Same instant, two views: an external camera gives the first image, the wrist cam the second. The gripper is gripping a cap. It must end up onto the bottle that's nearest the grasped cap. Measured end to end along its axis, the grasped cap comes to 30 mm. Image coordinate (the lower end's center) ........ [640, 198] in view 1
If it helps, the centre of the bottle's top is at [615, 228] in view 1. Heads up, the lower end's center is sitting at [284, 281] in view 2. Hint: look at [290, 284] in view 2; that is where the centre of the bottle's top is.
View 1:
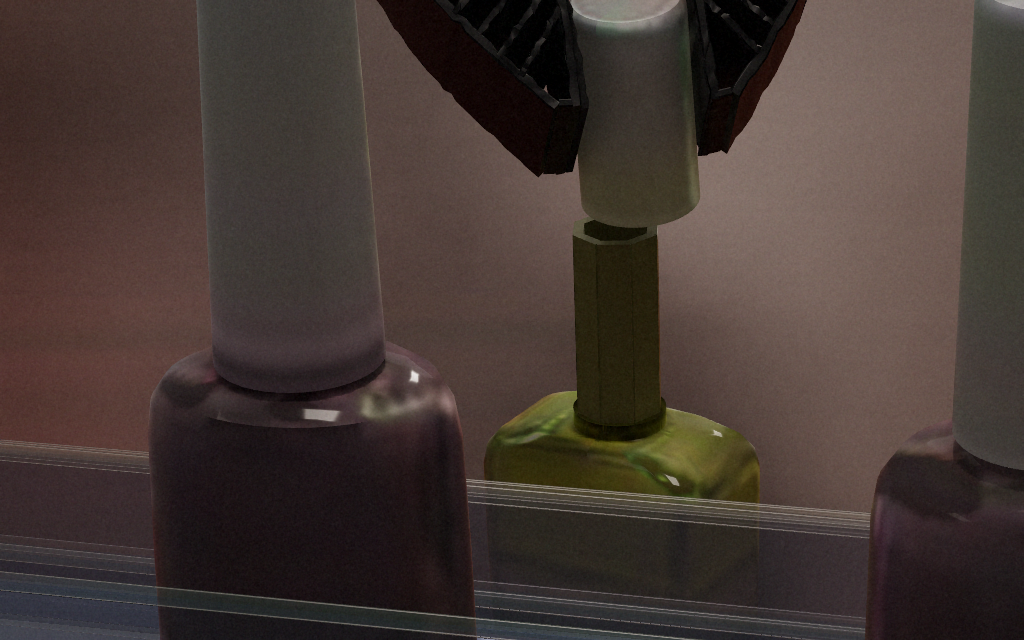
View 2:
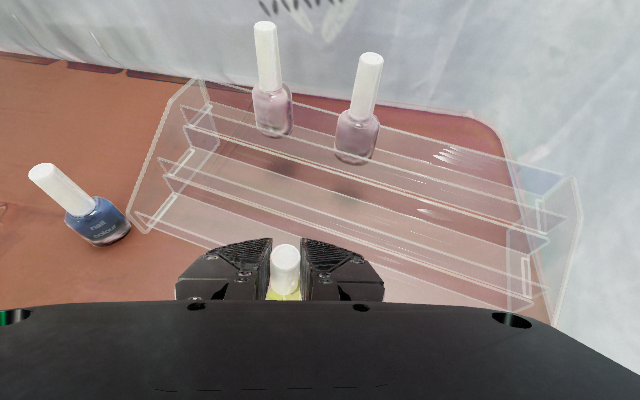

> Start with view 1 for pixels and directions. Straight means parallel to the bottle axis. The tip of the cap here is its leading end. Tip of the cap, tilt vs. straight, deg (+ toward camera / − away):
-7°
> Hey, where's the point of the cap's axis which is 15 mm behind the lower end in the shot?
[633, 100]
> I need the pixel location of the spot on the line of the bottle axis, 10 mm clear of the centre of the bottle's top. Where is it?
[614, 159]
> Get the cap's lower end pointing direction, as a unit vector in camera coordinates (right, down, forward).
[0.08, 0.86, 0.51]
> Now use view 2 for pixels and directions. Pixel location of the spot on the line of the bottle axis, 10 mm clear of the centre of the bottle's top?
[289, 278]
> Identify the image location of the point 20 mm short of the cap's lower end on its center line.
[285, 265]
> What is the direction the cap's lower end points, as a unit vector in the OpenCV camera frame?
[-0.11, 0.65, 0.75]
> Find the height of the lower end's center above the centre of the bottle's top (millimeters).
4
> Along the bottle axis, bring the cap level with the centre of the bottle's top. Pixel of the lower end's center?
[284, 284]
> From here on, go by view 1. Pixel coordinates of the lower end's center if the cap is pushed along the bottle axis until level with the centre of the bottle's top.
[641, 226]
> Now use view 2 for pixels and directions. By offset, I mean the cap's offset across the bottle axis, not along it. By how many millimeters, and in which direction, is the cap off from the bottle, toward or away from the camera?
1 mm away from the camera
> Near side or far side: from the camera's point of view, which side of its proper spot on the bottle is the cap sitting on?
Far side
